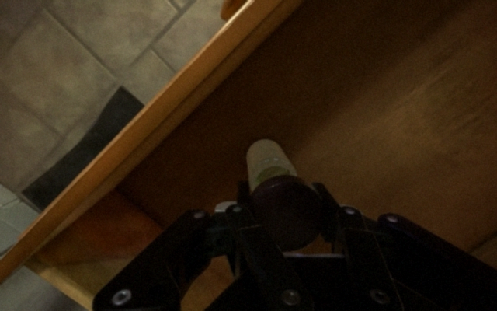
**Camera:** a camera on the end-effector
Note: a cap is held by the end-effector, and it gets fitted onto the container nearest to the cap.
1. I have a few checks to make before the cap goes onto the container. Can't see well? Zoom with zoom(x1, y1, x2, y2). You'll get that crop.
zoom(210, 130, 350, 270)
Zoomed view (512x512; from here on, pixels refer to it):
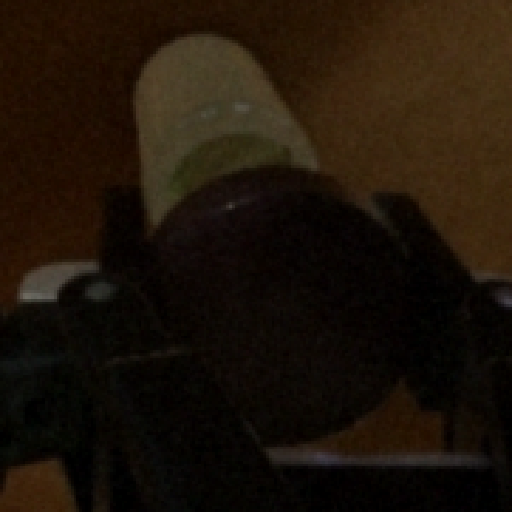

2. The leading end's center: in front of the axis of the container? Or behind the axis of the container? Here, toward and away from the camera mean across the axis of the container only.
in front

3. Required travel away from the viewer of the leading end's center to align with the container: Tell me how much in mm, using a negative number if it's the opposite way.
6.9

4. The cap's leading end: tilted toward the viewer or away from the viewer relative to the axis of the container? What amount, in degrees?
0 deg
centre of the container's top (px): (239, 206)
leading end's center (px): (268, 289)
